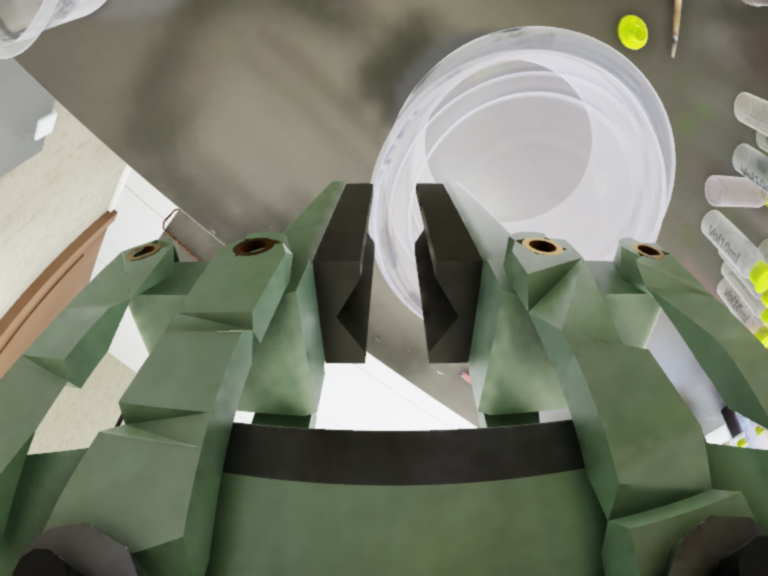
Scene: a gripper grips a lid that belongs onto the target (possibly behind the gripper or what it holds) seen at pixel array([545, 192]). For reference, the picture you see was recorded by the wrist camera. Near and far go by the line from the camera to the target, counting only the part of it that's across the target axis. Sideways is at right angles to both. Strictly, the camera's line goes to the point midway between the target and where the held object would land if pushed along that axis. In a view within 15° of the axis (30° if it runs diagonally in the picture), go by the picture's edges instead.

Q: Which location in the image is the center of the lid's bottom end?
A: (533, 218)

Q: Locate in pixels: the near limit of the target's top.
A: (450, 54)

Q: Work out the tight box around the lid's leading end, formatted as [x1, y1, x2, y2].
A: [368, 48, 661, 339]

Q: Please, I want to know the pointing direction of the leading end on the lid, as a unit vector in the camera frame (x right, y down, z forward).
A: [0.00, -0.58, 0.82]

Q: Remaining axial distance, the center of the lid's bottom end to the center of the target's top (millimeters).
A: 8.4 mm

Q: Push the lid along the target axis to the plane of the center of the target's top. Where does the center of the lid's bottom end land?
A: (526, 205)

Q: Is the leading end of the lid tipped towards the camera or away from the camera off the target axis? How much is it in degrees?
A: Away, 1 degree

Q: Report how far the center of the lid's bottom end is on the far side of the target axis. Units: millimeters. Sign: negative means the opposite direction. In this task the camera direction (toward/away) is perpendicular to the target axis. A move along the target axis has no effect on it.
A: 0.5

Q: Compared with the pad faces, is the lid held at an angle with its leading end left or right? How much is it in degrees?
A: Left, 1 degree

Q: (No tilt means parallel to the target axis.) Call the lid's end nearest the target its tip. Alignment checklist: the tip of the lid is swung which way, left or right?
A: left

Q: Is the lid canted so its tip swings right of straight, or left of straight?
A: Left
